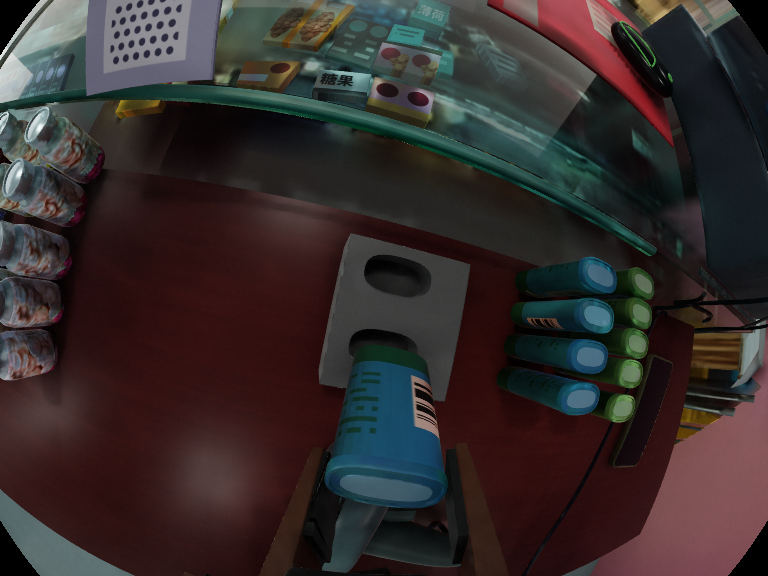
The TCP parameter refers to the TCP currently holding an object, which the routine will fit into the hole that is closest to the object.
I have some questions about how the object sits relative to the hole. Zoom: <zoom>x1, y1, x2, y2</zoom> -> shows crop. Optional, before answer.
<zoom>280, 270, 560, 550</zoom>
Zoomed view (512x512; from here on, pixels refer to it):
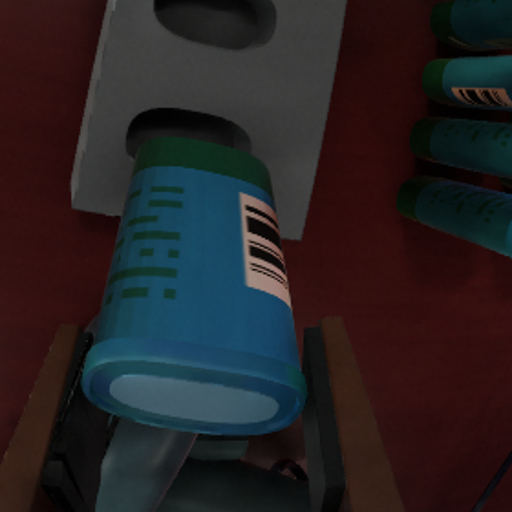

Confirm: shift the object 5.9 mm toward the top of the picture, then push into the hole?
Not yet. Swing the object's tail end 13.5° to the right and 22.2° toward the top of the picture, pivoting on its leading end. Then make that move, and guide it straight in.

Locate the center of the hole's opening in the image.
(190, 146)

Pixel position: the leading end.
(202, 173)

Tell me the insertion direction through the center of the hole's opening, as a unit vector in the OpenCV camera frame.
[-0.22, 0.07, 0.97]

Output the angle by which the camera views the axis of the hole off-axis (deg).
14.7°

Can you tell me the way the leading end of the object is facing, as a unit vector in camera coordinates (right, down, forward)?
[0.03, -0.31, 0.95]

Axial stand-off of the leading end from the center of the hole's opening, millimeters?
Can't tell exactly when looking along the axis: roughly 4 to 23 mm. A side view would settle it.

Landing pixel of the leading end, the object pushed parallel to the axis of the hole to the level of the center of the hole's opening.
(190, 165)

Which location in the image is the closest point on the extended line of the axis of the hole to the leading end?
(201, 153)
